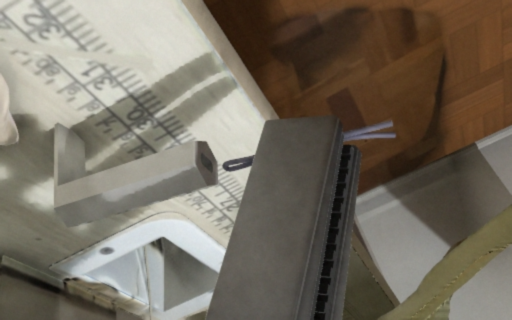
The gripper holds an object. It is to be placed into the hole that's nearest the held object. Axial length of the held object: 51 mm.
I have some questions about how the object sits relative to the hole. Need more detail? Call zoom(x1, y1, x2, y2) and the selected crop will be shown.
zoom(180, 130, 280, 230)
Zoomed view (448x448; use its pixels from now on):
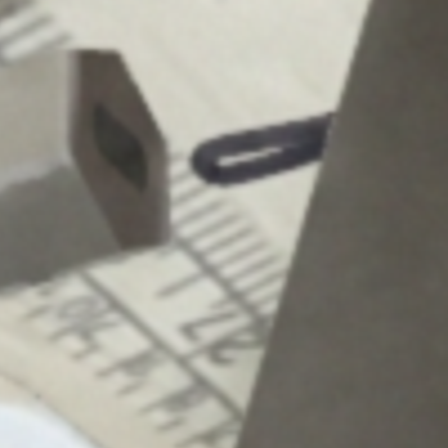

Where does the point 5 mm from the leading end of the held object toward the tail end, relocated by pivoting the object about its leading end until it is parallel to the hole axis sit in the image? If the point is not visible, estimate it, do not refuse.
x=261, y=149

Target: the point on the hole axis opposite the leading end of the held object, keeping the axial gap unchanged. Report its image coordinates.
x=173, y=131

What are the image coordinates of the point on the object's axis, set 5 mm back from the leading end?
x=258, y=154

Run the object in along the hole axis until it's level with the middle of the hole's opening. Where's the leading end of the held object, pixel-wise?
x=141, y=186

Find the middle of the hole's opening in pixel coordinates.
x=120, y=147

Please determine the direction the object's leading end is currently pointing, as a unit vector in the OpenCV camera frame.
[-0.88, 0.22, 0.43]

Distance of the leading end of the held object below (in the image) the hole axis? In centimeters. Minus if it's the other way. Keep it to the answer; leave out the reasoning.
0.29

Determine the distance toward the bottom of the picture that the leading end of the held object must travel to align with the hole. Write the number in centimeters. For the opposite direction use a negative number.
-0.29

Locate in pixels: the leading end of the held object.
x=194, y=170

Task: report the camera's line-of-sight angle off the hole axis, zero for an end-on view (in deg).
66.0°
